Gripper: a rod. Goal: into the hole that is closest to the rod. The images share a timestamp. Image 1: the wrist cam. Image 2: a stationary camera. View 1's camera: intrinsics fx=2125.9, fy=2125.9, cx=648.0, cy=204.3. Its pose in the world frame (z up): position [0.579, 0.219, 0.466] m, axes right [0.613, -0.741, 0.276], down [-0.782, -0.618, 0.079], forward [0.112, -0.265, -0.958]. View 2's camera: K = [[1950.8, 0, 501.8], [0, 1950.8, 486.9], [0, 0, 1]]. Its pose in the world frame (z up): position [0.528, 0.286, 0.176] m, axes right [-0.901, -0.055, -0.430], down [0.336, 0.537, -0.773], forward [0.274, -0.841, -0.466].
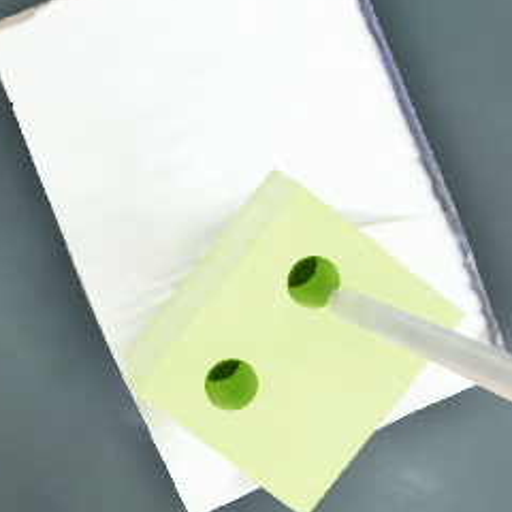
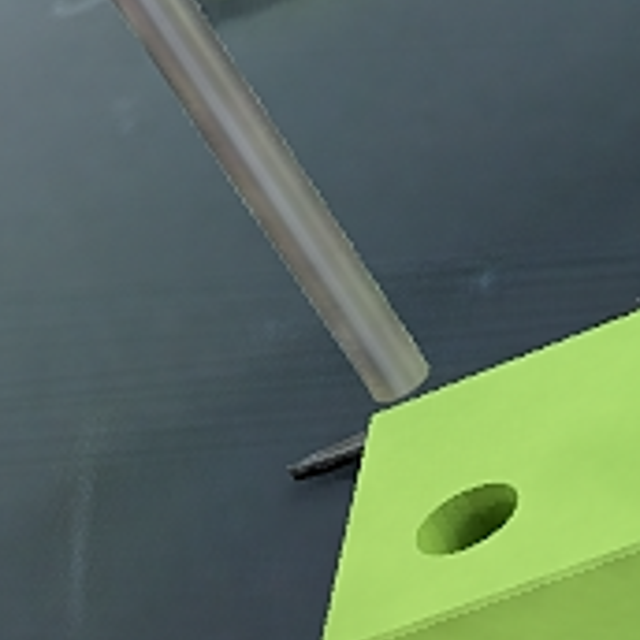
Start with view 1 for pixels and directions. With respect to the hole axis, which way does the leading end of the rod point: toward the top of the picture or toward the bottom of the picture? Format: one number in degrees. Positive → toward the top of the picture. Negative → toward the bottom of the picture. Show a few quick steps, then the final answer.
Leading end at (342, 302)
50 mm back along its center line: (404, 331)
If it were straight, that would be at (389, 345)
The difference has a component of 13.0 px toward the top of the picture
At about 6.87 px/mm, that's 13.0 / 6.87 = 1.9 mm
Its rear end leans asin(1.9 / 50) = 2° that way, so its leading end points toward the bottom of the picture
So: -2
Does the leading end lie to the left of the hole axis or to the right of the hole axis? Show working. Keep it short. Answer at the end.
Leading end at (342, 302), hole at (313, 282)
Gap along the axis ≈ 11.3 mm
Pushed straight in, it lands at (333, 294)
Its miss has a component of 19.2 px to the right
Scale that way ≈ 5.85 px/mm
Offset = 19.2 / 5.85 = 3.3 mm
So: Right
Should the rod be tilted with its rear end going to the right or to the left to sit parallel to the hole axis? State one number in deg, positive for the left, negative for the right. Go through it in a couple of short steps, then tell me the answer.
Leading end at (342, 302)
50 mm back along its center line: (404, 331)
If it were straight, that would be at (389, 345)
The difference has a component of 15.2 px to the right
At about 6.89 px/mm, that's 15.2 / 6.89 = 2.2 mm
Its rear end leans asin(2.2 / 50) = 3° that way, so its leading end points to the left
So: 3
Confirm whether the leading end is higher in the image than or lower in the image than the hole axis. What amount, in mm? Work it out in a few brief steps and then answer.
Leading end at (342, 302), hole at (313, 282)
Gap along the axis ≈ 11.3 mm
Pushed straight in, it lands at (333, 294)
Its miss has a component of 12.5 px toward the bottom of the picture
Scale that way ≈ 5.79 px/mm
Offset = 12.5 / 5.79 = 2.2 mm
So: 2.2 mm lower
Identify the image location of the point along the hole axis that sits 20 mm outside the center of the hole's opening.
(329, 296)
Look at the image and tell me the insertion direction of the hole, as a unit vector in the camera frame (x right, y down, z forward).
[-0.28, -0.08, 0.96]
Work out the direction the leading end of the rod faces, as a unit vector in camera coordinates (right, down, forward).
[-0.32, -0.04, 0.95]
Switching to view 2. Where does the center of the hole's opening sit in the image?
(466, 518)
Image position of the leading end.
(402, 384)
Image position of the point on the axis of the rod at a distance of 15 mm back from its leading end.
(302, 229)
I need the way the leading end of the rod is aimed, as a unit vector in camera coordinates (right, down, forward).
[0.48, 0.76, 0.44]
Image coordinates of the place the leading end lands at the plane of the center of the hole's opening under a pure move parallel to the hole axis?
(465, 494)
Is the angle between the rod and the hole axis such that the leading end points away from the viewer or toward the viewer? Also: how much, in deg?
2° toward
